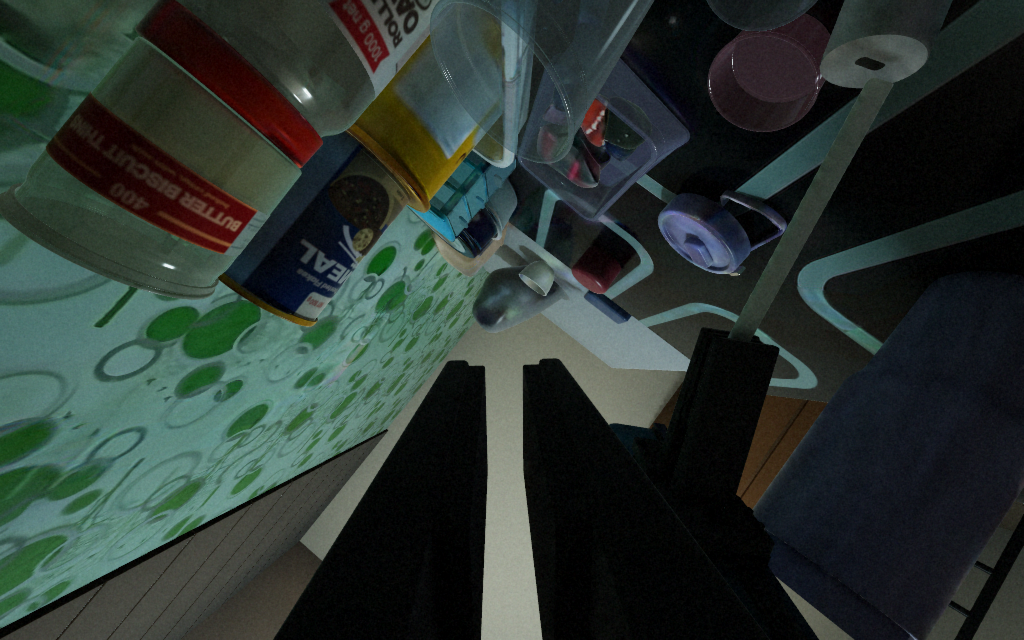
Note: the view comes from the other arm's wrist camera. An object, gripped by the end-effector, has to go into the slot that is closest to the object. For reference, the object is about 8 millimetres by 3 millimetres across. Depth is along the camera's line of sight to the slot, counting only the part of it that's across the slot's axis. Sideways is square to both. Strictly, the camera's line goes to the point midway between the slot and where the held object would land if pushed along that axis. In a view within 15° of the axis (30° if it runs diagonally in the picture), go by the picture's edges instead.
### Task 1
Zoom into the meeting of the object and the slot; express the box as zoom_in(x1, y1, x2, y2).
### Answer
zoom_in(800, 10, 960, 170)
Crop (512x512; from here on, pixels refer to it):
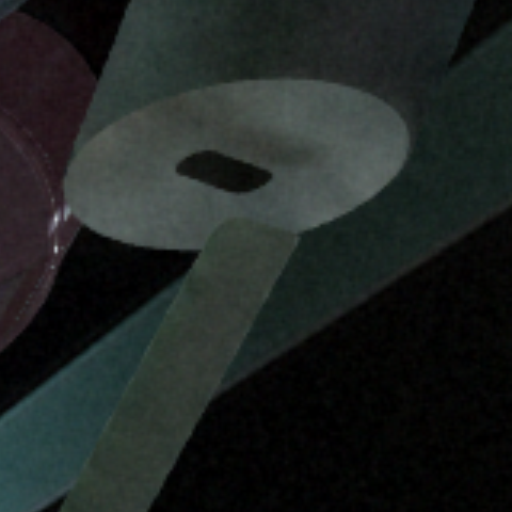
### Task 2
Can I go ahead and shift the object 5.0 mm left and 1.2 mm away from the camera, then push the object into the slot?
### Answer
No. Tilt the object's rear end 6.5 deg right and 3.7 deg toward the camera, pivoting on its leading end. Turn it 9.6 deg clockwise, as seen from its rear end. Then make that move, and guide it straight in.
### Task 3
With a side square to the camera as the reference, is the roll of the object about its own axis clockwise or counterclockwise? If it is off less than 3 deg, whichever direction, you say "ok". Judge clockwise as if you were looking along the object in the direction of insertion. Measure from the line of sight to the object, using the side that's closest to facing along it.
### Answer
clockwise
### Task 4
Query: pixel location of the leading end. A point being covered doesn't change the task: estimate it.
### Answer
(257, 231)
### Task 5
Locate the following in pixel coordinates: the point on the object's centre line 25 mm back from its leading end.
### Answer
(130, 460)
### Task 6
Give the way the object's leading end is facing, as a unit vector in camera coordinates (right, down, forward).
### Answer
[0.36, -0.91, -0.22]
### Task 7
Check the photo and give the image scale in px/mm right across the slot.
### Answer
11.6
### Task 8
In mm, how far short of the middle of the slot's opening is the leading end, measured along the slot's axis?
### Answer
7.4 mm
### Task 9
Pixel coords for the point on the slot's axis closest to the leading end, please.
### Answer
(196, 239)
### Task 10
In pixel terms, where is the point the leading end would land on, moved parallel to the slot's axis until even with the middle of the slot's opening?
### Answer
(285, 162)
